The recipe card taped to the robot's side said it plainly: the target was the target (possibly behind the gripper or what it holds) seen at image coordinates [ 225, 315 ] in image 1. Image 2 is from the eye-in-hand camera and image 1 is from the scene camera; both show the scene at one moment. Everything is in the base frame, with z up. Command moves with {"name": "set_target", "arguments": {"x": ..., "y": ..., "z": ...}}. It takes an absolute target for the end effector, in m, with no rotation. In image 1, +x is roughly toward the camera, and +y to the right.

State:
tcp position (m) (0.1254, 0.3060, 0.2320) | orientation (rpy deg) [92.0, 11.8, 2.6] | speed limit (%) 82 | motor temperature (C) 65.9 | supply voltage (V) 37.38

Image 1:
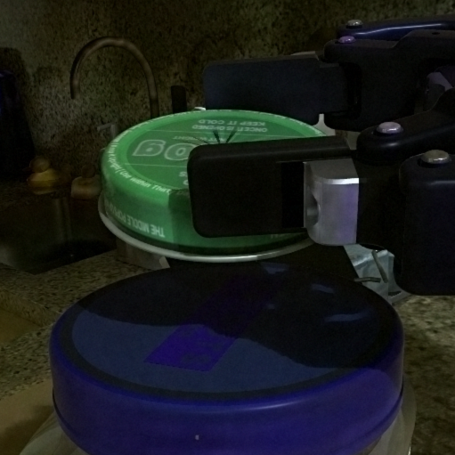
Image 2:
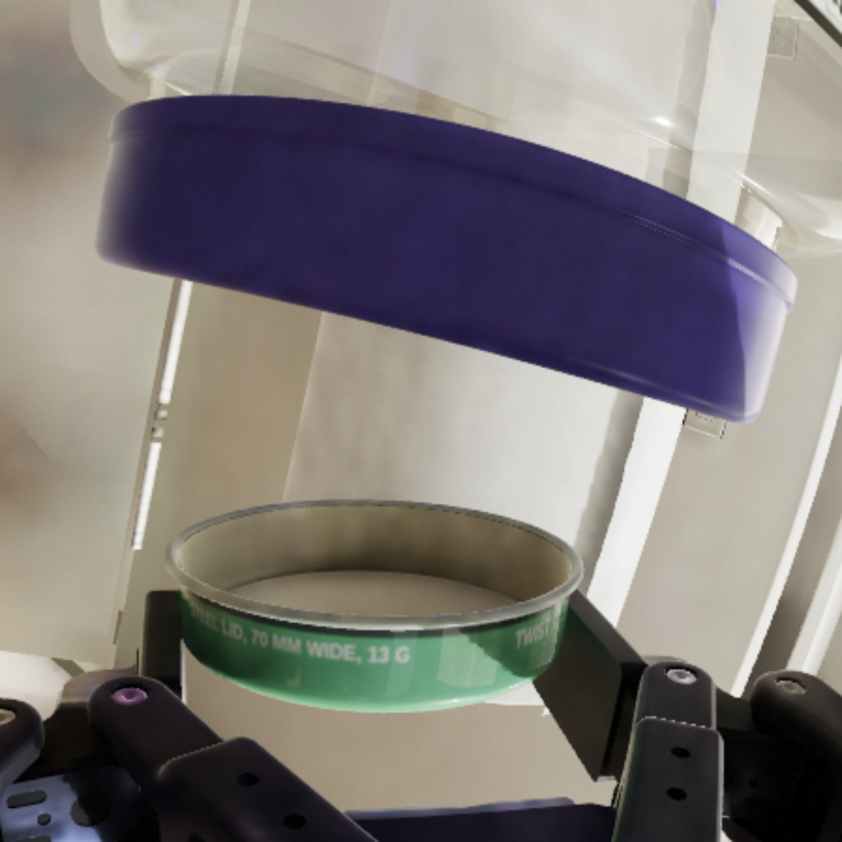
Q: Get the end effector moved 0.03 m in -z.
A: {"name": "set_target", "arguments": {"x": 0.1254, "y": 0.3060, "z": 0.2020}}

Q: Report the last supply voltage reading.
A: 37.38 V

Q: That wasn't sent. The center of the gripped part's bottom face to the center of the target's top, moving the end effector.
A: {"name": "set_target", "arguments": {"x": 0.1252, "y": 0.3056, "z": 0.1932}}
